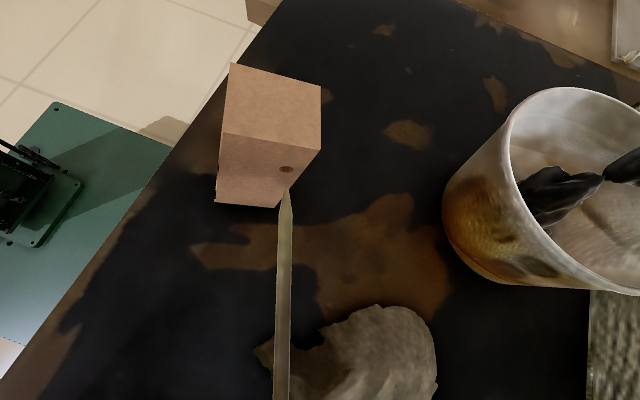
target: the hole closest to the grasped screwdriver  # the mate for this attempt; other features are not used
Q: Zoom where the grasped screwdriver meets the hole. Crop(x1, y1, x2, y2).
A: crop(240, 130, 360, 250)
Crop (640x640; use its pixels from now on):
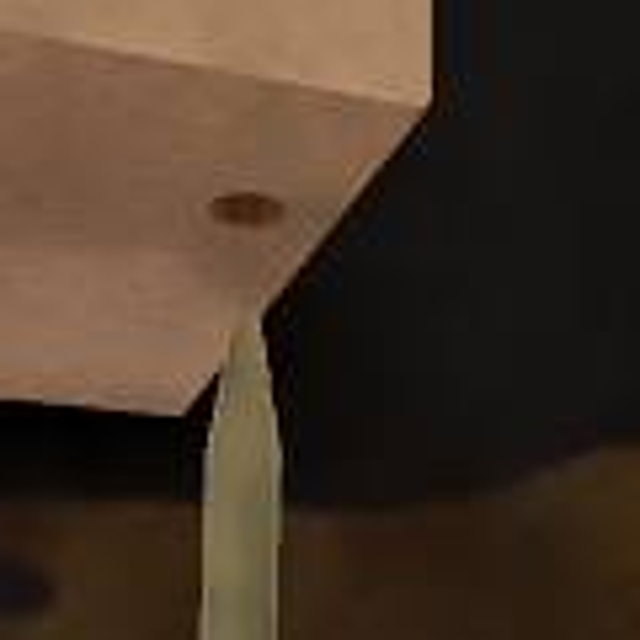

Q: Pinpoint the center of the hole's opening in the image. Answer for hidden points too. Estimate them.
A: (248, 210)

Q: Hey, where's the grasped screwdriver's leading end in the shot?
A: (246, 313)

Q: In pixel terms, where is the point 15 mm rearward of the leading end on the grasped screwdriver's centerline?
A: (244, 484)

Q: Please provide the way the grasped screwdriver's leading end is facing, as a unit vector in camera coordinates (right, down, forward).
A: [-0.02, -0.96, 0.28]

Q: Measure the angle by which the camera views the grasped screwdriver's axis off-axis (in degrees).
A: 71

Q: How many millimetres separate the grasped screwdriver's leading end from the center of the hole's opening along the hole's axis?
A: 12 mm

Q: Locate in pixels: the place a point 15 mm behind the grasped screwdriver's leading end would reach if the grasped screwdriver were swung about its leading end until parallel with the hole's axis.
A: (240, 483)

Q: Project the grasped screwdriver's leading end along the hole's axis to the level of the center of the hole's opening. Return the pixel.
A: (251, 188)

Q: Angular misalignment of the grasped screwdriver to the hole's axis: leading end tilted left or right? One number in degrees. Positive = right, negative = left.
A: -1

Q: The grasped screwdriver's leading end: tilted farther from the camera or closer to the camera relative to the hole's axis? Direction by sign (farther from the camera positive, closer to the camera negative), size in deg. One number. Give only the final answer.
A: -2

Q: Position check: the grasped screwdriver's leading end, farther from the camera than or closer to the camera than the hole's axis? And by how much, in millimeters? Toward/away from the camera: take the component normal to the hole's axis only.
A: 5 mm closer
